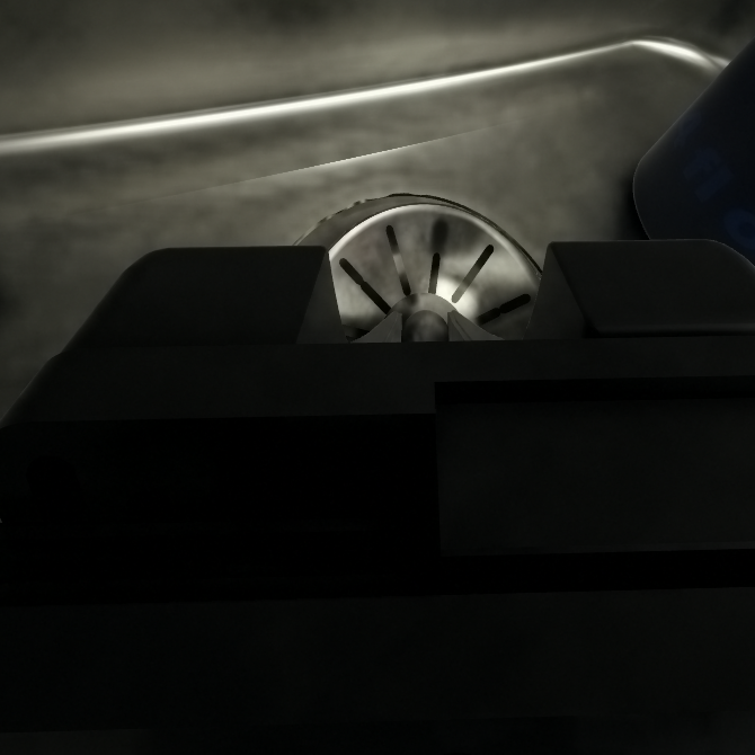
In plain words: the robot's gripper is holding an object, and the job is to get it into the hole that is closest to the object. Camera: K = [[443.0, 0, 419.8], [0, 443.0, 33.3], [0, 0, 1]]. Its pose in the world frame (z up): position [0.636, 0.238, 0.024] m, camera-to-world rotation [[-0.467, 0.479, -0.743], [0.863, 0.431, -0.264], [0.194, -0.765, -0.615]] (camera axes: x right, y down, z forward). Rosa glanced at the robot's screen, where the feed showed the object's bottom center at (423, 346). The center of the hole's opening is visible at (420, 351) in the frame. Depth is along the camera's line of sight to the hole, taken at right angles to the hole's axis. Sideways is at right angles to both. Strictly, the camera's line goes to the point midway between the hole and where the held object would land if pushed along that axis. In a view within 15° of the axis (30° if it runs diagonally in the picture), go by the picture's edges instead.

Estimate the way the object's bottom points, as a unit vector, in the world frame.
[-0.28, 0.03, -0.96]
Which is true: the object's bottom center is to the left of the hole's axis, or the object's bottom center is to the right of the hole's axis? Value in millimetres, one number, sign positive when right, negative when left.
-0.3
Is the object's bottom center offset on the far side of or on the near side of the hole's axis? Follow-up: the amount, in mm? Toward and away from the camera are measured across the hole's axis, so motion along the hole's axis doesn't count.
near side, 0.5 mm
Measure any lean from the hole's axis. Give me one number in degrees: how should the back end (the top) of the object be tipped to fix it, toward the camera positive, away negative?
-16.3°
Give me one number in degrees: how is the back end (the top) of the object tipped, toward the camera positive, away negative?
+16.3°
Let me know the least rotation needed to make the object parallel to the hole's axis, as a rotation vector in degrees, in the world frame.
[-2, -16, 0]
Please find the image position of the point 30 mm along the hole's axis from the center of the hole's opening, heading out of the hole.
(440, 318)
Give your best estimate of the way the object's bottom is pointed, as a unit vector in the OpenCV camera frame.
[-0.03, 0.61, 0.79]
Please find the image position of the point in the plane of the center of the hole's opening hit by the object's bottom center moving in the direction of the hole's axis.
(419, 352)
